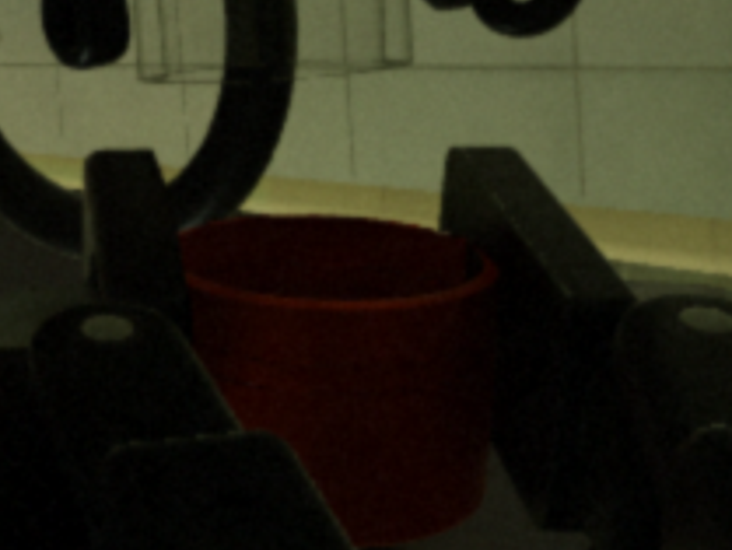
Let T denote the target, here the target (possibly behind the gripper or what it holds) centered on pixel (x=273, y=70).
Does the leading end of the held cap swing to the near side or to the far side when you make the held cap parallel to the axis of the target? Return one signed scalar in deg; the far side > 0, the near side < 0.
5
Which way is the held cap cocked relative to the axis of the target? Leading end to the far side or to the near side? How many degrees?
near side, 5°
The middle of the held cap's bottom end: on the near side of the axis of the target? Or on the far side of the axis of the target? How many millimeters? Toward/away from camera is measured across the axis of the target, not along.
Can't tell exactly from this view: somewhere between 13 mm to the near side and 7 mm to the far side. I'd look again from closer, or from another side.
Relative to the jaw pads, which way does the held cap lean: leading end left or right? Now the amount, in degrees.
0°
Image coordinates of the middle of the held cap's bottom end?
(323, 254)
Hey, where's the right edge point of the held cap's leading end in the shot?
(498, 260)
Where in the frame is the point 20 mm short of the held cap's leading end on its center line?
(318, 454)
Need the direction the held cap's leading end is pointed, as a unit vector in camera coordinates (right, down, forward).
[-0.02, -0.98, -0.19]
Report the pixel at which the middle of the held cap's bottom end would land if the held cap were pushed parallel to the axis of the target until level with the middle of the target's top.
(312, 71)
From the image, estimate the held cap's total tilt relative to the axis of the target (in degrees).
7°
